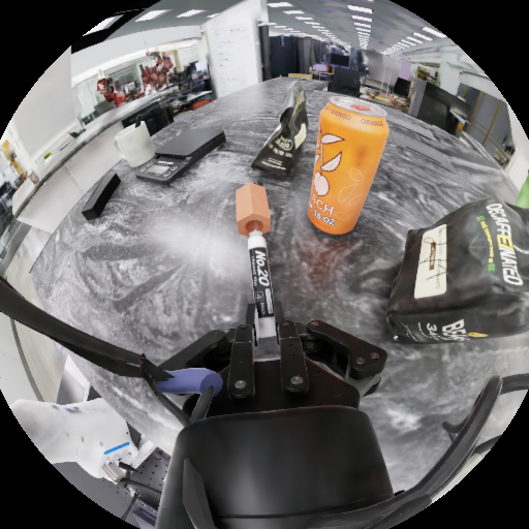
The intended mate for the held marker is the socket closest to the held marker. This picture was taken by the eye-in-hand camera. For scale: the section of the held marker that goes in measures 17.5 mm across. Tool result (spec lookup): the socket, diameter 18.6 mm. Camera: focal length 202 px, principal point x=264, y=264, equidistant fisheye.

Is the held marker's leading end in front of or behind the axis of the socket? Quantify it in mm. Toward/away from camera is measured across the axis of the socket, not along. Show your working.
Leading end at x=255, y=229, socket at x=254, y=226
Gap along the axis ≈ 3.5 mm
Pushed straight in, it lands at x=254, y=226
Its miss has a component of 0.5 px away from the viewer
Scale that way ≈ 0.66 px/mm
Offset = 0.5 / 0.66 = 0.8 mm
=> 0.8 mm behind

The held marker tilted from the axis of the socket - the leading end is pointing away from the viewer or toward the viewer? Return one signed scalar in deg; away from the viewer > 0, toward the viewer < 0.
-18
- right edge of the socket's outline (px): x=263, y=225
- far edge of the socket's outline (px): x=254, y=232
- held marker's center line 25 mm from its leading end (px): x=258, y=253
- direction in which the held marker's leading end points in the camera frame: [-0.12, -0.97, 0.22]
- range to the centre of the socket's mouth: 20.2 cm
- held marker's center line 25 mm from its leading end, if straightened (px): x=257, y=250
